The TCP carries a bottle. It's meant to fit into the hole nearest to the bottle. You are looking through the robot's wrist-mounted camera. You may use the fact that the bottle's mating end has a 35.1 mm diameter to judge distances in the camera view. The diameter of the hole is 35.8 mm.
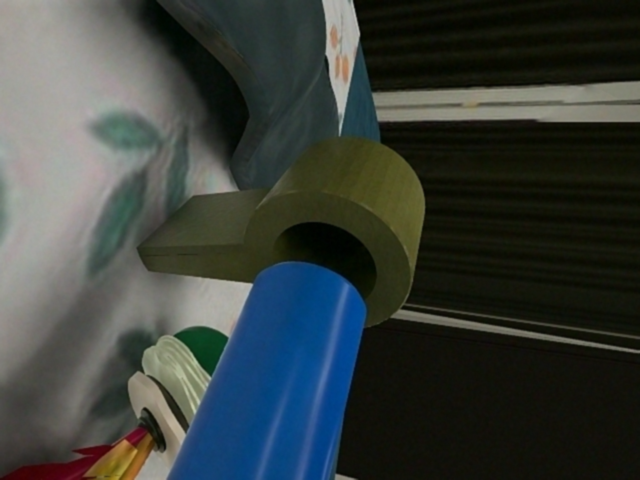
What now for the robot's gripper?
Swing the bottle's back end 5.3° left and 12.5° closer to the camera, pivoting on its leading end. Then push it straight in.
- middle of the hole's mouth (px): [322, 268]
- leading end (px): [311, 293]
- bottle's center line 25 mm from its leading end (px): [286, 370]
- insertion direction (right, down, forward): [0.29, -0.57, 0.77]
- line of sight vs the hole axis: 42.8°
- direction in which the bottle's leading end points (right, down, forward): [0.26, -0.74, 0.62]
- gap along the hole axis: 12.1 mm
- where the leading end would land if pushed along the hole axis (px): [322, 269]
